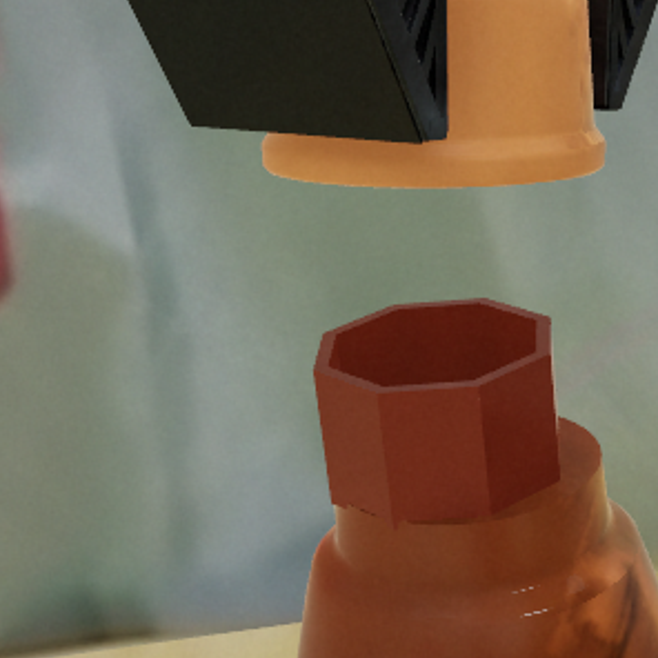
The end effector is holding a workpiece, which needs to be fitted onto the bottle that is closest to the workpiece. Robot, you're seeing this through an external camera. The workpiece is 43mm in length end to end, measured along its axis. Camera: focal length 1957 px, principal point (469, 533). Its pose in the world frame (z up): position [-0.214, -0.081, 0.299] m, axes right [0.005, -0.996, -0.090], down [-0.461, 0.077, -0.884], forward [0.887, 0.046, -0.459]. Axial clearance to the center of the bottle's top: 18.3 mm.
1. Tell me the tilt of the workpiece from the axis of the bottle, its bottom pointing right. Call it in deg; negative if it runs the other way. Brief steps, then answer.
Bottom at (434, 167)
10 mm back along its center line: (433, 59)
If it were straight, that would be at (423, 62)
The difference has a component of 10.1 px right
At about 10.78 px/mm, that's 10.1 / 10.78 = 0.9 mm
Its tail end leans asin(0.9 / 10) = 5° that way, so its bottom points left
Answer: -5
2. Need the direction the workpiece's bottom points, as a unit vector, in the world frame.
[-0.18, 0.08, -0.98]
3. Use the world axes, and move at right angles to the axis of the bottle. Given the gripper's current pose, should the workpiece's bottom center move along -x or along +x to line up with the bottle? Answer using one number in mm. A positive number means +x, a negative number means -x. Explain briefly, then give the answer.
Move right ≈ -1.8 mm, along [0.06, -1.00, 0.00]
Move farther from the camera ≈ 1.5 mm, along [1.00, 0.06, 0.00]
x: -1.8 × 0.06 + 1.5 × 1.0 = 1.4 mm
Answer: 1.4
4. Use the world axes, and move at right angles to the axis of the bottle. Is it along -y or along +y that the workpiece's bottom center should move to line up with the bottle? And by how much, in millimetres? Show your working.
Move right ≈ -1.8 mm, along [0.06, -1.00, 0.00]
Move farther from the camera ≈ 1.5 mm, along [1.00, 0.06, 0.00]
y: -1.8 × -1.0 + 1.5 × 0.06 = 1.9 mm
Answer: +y, 1.9 mm
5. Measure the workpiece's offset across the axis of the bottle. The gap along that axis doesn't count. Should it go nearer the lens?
No
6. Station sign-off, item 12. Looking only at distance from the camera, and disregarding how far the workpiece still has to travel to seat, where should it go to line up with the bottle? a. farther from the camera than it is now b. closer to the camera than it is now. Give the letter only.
a
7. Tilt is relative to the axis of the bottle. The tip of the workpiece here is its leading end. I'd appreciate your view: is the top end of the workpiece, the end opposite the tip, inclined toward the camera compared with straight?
No
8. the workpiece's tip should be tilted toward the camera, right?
no
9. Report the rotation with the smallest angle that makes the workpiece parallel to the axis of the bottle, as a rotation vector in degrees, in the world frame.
[-5, -10, 0]
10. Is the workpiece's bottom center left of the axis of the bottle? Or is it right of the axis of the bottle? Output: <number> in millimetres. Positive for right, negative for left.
1.8
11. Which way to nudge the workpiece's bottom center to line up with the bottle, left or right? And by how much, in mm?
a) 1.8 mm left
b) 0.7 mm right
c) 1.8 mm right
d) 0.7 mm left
a
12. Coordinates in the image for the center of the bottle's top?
(433, 343)
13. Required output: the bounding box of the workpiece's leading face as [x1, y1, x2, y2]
[264, 149, 605, 189]
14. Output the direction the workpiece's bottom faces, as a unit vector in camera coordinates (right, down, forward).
[0.00, 0.96, 0.29]
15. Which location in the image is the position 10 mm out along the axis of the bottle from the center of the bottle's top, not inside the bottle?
(423, 247)
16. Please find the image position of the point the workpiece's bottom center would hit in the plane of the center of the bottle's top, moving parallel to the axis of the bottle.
(452, 346)
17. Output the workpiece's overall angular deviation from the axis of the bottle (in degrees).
11°
